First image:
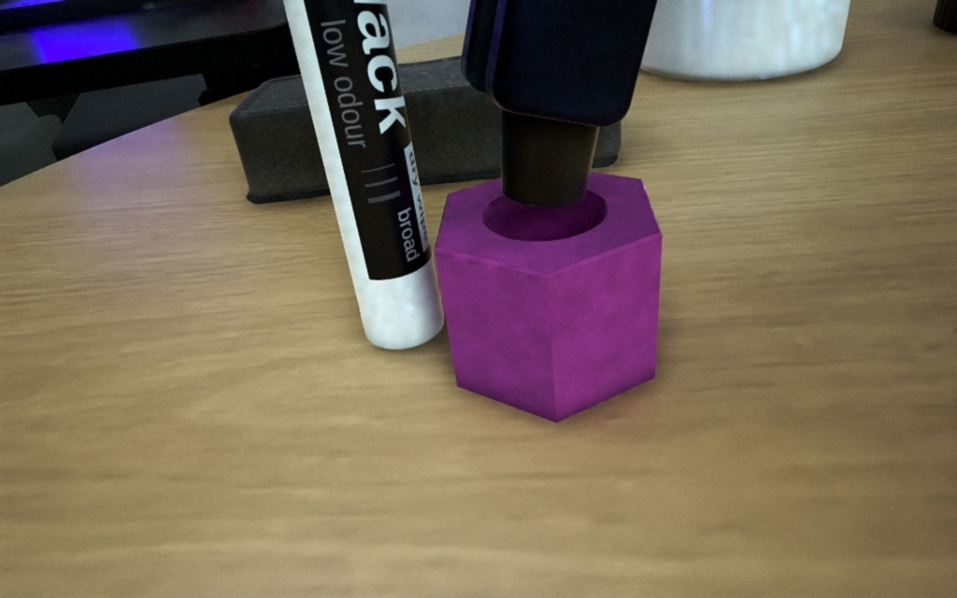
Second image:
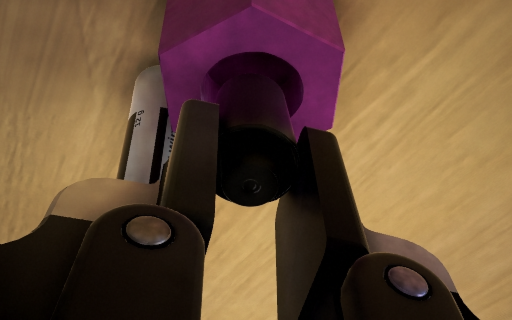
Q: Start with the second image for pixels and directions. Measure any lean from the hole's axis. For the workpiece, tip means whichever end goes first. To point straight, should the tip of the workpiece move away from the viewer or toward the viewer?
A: toward

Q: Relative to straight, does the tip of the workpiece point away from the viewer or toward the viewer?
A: away
